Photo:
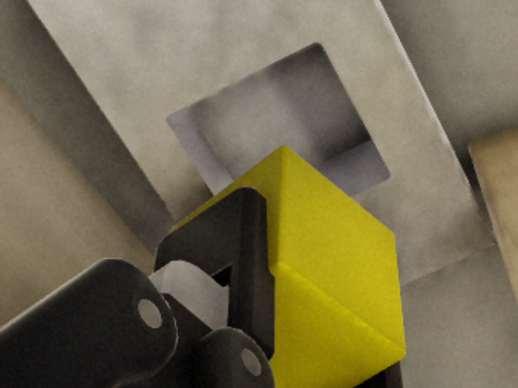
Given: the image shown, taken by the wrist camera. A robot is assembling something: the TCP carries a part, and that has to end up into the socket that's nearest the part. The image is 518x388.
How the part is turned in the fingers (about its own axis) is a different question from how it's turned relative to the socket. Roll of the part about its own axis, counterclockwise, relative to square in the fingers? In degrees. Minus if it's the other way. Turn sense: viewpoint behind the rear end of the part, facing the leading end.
5
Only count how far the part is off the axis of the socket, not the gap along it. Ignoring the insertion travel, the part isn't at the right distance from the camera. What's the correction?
Bring it closer to the camera.
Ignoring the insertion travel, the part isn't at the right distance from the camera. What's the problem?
It's too far from the camera.
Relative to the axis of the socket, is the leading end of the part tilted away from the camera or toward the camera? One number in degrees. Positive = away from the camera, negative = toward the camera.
-11
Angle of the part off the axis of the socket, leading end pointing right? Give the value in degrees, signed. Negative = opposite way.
5
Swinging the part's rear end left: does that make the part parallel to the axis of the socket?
No
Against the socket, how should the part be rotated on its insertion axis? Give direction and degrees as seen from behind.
Clockwise 17°
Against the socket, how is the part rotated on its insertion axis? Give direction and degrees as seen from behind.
Anticlockwise 17°
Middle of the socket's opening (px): (281, 148)
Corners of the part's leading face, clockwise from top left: (167, 228), (283, 140), (396, 232), (281, 309)
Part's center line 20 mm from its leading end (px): (280, 310)
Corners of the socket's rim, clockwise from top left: (163, 117), (319, 40), (392, 177), (246, 246)
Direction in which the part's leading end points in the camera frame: [-0.01, -0.64, 0.77]
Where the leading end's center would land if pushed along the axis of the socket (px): (280, 210)
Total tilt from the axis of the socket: 12 degrees
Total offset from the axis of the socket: 13 mm
